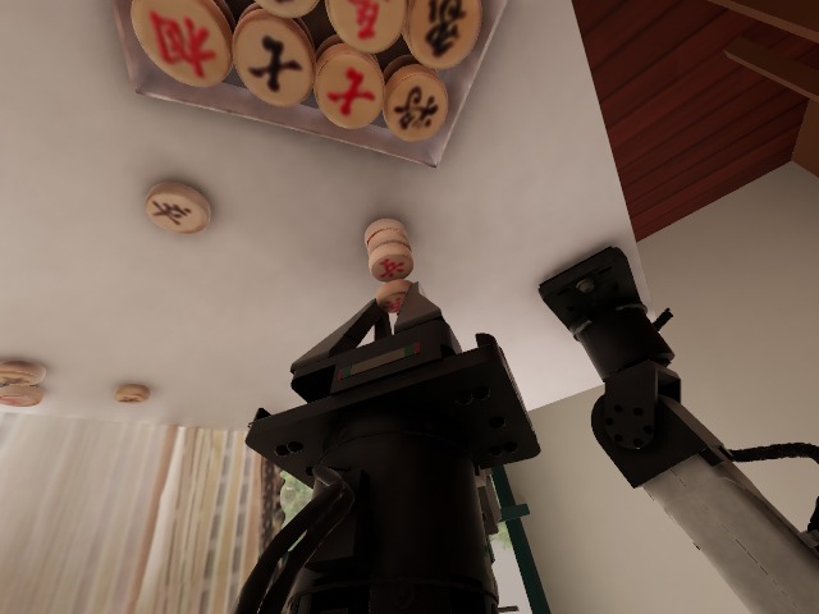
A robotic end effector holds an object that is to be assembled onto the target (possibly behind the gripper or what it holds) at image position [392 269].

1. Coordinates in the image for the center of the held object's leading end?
(396, 290)
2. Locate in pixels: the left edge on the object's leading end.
(376, 294)
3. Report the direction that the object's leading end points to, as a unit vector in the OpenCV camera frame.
[-0.19, -0.85, 0.49]
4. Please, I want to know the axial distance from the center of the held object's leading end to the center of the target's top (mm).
2.3
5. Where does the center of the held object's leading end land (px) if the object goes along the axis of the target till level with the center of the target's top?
(395, 287)
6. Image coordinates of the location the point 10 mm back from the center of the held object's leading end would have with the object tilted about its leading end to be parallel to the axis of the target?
(398, 302)
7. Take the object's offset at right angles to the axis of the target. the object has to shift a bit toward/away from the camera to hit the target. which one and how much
toward, 17.1 mm
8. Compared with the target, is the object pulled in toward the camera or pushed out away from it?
Pushed out
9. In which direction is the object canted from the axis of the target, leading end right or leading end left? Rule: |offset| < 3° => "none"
none
